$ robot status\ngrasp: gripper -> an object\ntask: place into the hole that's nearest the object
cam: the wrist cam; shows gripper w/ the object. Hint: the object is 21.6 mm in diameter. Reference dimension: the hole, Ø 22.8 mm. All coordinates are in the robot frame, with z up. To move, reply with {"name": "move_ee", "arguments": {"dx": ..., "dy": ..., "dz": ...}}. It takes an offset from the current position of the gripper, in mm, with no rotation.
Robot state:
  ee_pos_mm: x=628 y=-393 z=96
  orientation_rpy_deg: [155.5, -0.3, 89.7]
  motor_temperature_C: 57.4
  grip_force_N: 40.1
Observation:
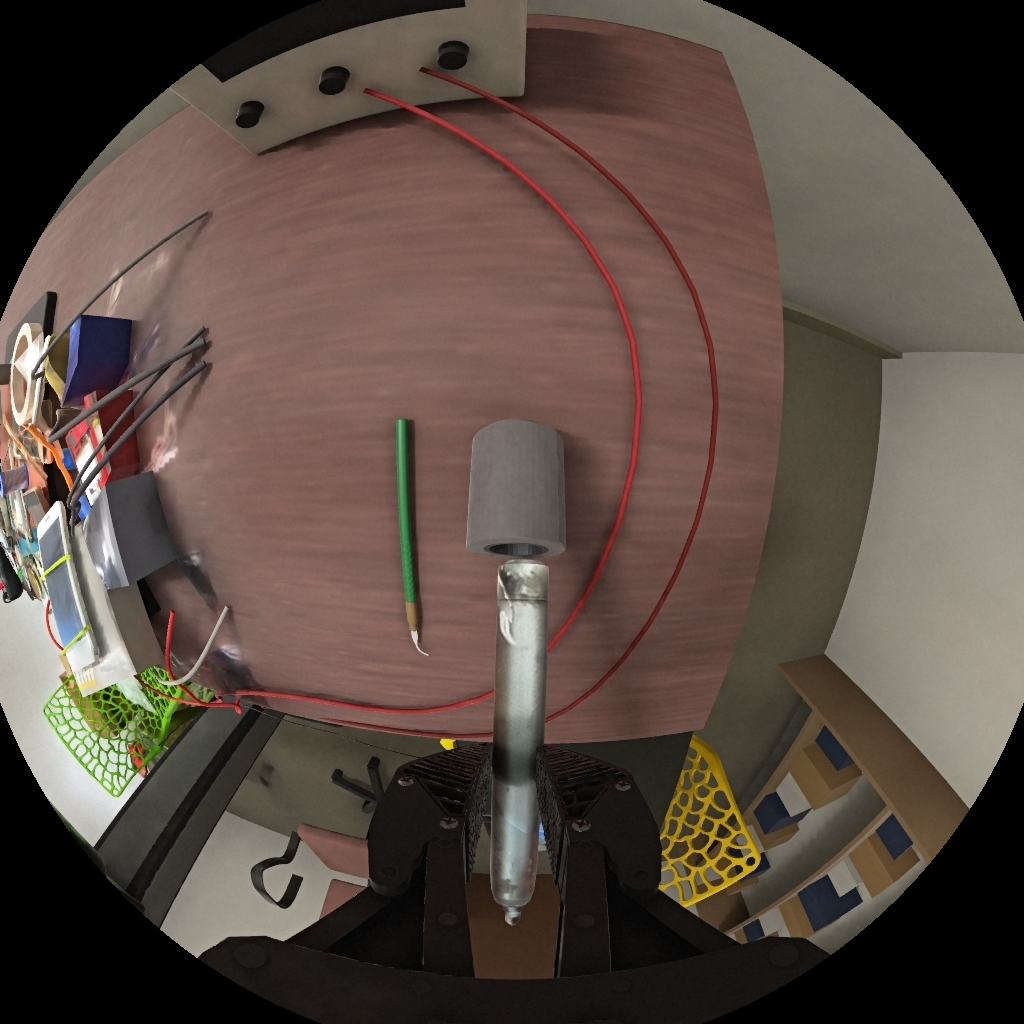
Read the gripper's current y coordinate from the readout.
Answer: -393
